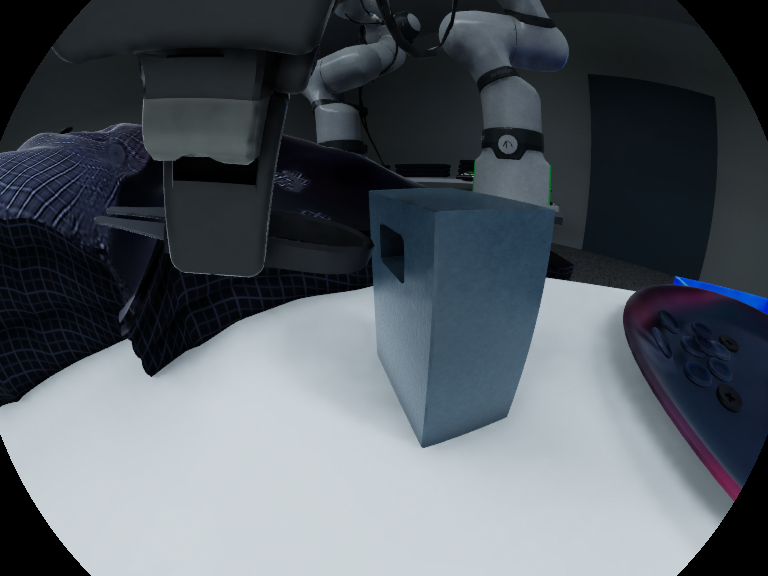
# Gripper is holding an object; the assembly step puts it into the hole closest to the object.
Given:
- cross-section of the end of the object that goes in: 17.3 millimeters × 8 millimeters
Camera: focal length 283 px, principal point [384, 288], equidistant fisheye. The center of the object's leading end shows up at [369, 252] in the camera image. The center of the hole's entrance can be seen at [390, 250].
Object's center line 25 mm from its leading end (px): [280, 237]
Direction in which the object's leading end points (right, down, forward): [0.89, 0.12, 0.43]
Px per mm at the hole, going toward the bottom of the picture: 3.5
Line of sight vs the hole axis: 74°
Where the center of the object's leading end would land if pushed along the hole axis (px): [391, 250]
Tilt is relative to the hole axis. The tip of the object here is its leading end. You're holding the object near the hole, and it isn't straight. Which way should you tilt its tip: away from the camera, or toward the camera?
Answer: toward
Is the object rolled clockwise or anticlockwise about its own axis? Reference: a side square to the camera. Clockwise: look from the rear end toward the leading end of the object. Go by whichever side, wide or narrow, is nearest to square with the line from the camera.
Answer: Clockwise
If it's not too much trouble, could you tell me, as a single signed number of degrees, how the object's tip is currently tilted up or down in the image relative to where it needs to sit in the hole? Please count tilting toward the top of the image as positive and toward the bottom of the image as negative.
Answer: -16°
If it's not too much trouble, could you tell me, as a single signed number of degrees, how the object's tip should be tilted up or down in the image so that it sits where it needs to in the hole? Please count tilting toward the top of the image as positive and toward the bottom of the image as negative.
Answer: +16°
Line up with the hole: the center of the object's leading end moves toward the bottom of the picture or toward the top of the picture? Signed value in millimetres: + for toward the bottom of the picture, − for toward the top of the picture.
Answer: 0
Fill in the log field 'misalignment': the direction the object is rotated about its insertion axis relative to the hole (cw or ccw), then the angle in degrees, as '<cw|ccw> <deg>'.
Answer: cw 20
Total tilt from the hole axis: 19°
